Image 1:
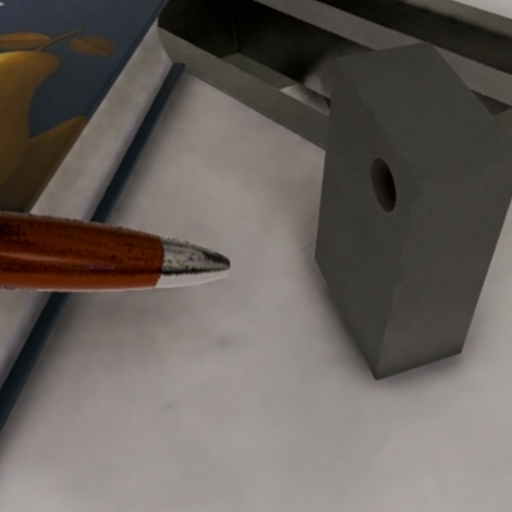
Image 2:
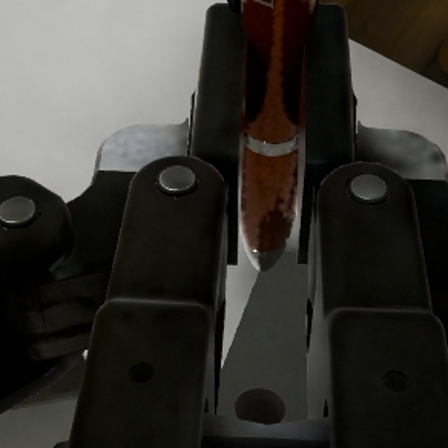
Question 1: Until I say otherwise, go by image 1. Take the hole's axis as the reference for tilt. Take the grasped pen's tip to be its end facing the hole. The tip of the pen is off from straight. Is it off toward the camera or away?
away
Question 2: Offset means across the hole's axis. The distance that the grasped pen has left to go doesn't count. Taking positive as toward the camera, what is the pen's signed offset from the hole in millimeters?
-4.7 mm
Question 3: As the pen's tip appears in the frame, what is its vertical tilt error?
Tip tilted down
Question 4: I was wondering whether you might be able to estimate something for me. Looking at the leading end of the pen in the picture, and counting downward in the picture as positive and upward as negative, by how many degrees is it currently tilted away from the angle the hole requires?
+17°
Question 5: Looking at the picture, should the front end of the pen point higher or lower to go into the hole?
higher
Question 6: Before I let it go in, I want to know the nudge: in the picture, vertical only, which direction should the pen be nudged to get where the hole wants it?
Up
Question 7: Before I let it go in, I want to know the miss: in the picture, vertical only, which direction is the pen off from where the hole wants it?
Down
